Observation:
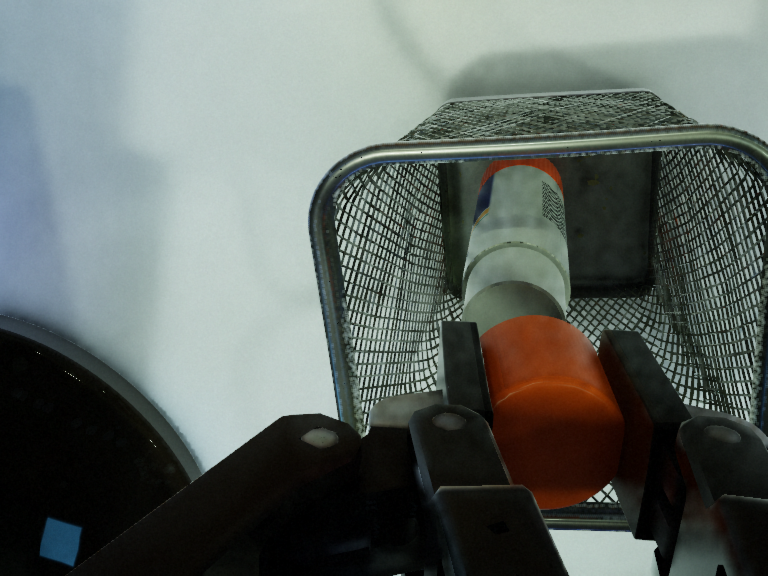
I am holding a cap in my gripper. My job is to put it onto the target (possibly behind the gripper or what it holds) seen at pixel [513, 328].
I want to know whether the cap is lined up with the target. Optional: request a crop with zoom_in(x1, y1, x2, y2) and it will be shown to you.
zoom_in(450, 230, 750, 530)
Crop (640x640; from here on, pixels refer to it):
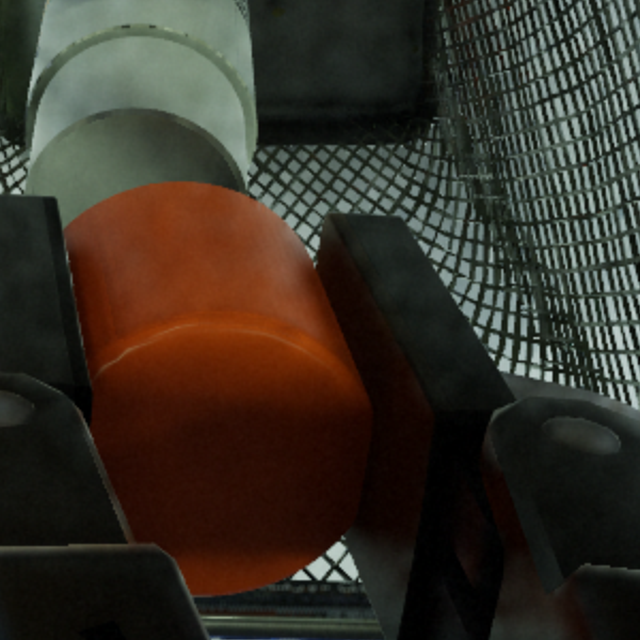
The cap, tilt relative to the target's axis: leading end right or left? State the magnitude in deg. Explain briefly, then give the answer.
Leading end at [171, 313]
20 mm back along its center line: [203, 430]
If it were straight, that would be at [169, 438]
The difference has a component of 32.7 px right
At about 12.19 px/mm, that's 32.7 / 12.19 = 2.7 mm
Its tail end leans asin(2.7 / 20) = 8° that way, so its leading end points left
Answer: 8° left
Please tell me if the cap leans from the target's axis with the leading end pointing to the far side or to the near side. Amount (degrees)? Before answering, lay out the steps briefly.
Leading end at [171, 313]
20 mm back along its center line: [203, 430]
If it were straight, that would be at [169, 438]
The difference has a component of 8.2 px to the near side
At about 9.98 px/mm, that's 8.2 / 9.98 = 0.8 mm
Its tail end leans asin(0.8 / 20) = 2° that way, so its leading end points to the far side
Answer: 2° to the far side
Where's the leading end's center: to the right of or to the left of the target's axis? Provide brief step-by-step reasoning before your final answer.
Leading end at [171, 313], target at [134, 209]
Gap along the axis ≈ 26.3 mm
Pushed straight on, it lands at [174, 185]
Its miss has a component of 38.2 px right
Scale that way ≈ 9.5 px/mm
Offset = 38.2 / 9.5 = 4.0 mm
Answer: right
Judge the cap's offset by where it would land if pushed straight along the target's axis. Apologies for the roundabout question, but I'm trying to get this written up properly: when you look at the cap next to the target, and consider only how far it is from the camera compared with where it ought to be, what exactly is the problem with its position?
It's too close to the camera
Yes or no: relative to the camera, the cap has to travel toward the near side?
No
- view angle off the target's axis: 28°
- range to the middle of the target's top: 19.9 cm
